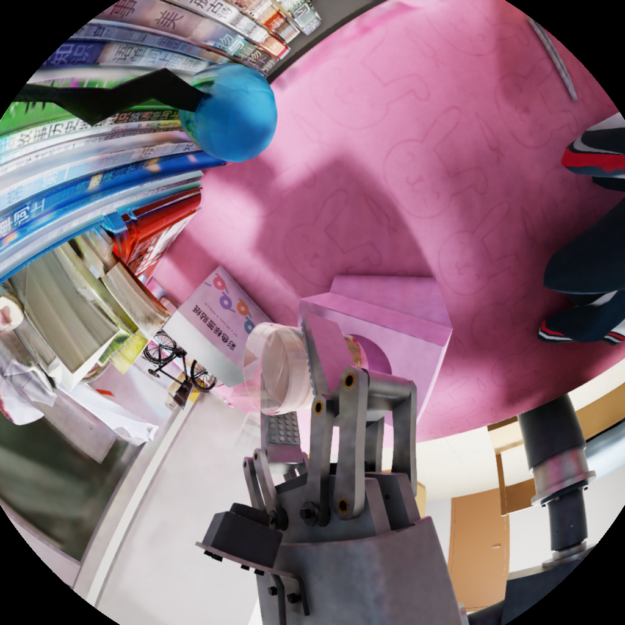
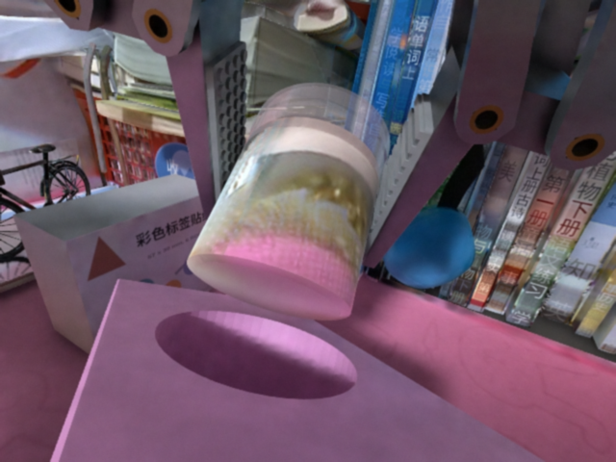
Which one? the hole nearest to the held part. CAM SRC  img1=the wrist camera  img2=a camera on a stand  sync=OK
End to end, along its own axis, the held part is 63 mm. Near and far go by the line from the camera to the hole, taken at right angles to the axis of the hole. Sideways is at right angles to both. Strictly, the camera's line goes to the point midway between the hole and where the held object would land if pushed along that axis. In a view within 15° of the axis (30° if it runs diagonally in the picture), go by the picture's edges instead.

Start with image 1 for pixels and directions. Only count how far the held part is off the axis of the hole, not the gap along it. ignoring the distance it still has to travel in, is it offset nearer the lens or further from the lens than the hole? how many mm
further from the lens, 3 mm
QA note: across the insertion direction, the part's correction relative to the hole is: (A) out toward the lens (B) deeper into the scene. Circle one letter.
A
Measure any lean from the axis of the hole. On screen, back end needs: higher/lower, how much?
Lower, 22°
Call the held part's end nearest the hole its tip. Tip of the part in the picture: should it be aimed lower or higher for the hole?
higher
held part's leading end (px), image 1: (339, 366)
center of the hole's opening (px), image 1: (356, 368)
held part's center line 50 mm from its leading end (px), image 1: (281, 368)
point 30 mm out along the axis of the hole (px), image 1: (335, 384)
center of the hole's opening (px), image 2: (259, 342)
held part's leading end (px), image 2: (265, 295)
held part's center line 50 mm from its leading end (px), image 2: (310, 170)
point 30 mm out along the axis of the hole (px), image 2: (286, 236)
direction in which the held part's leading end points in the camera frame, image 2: [-0.28, 0.86, -0.44]
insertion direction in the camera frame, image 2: [-0.24, 0.97, -0.08]
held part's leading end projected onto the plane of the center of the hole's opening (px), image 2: (256, 332)
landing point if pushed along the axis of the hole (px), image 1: (347, 361)
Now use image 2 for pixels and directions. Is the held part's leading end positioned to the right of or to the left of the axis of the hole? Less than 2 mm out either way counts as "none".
none
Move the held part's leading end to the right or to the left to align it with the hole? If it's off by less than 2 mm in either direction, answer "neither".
neither
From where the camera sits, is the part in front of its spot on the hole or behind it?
behind
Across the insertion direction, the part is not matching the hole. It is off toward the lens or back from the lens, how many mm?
Back from the lens, 9 mm.
